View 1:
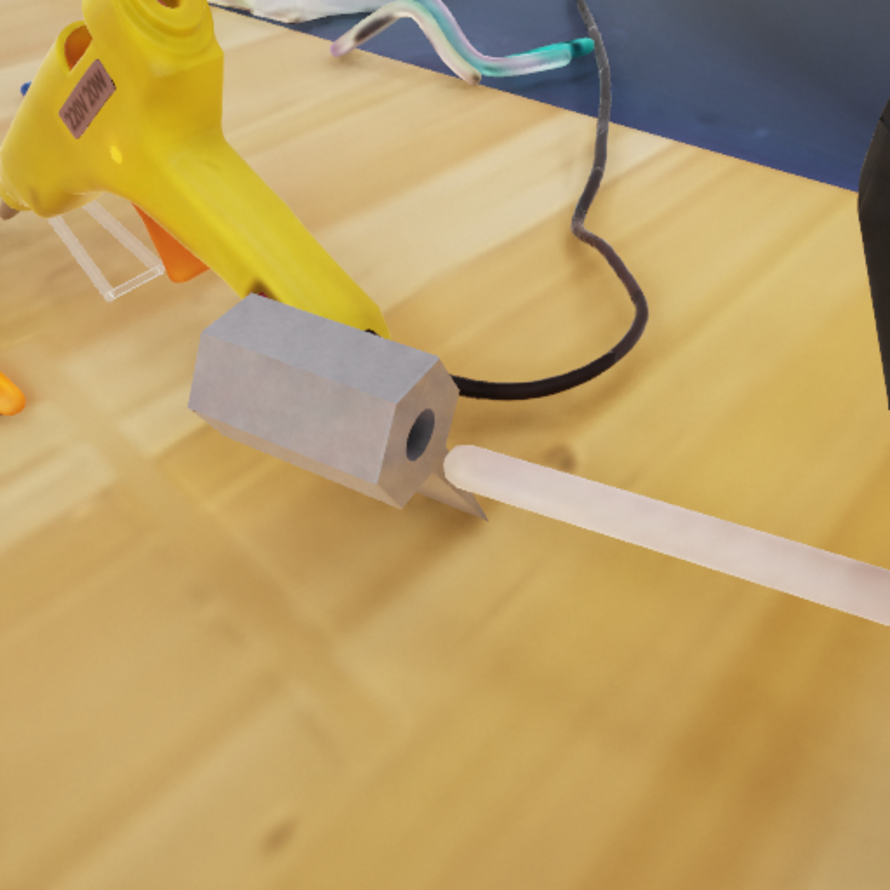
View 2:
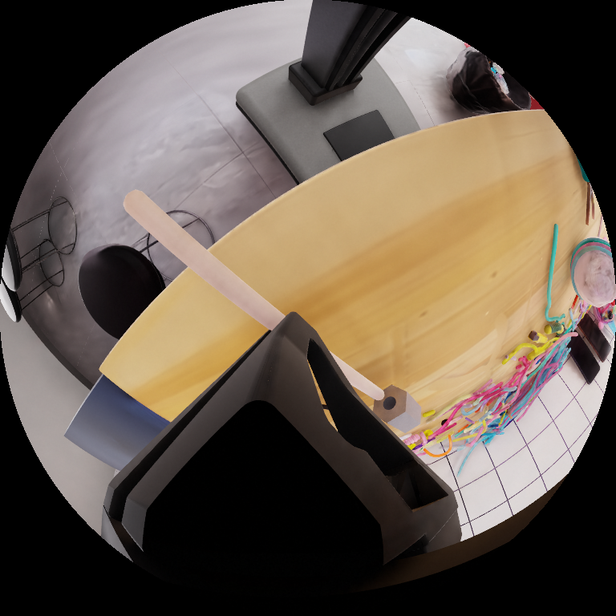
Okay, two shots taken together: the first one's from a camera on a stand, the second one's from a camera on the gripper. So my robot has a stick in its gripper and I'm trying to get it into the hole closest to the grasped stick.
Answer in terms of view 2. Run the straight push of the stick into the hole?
No. Swing the stick's back end 4 degrees up in the image, pivoting on its leading end. Shift the stick 4 mm right and 6 mm down in the image. Then guide it straight in.
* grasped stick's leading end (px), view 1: [447, 460]
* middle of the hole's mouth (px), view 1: [420, 435]
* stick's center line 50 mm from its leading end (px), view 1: [730, 550]
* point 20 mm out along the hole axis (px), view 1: [525, 475]
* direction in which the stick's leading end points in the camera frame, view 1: [-0.87, -0.27, 0.42]
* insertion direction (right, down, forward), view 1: [-0.87, -0.33, 0.38]
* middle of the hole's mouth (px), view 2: [389, 403]
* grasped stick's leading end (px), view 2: [380, 396]
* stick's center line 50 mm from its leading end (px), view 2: [342, 369]
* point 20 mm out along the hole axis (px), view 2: [377, 393]
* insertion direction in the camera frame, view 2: [0.64, 0.61, 0.47]
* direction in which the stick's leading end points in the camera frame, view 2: [0.63, 0.57, 0.53]
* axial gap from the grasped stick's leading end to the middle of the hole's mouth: 4 mm
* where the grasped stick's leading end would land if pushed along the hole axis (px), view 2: [383, 397]
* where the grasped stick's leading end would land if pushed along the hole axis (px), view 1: [428, 453]
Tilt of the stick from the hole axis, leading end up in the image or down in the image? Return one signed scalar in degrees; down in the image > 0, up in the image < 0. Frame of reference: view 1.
+3
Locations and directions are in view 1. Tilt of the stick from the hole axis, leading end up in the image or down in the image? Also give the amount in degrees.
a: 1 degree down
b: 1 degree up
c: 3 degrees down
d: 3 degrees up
c
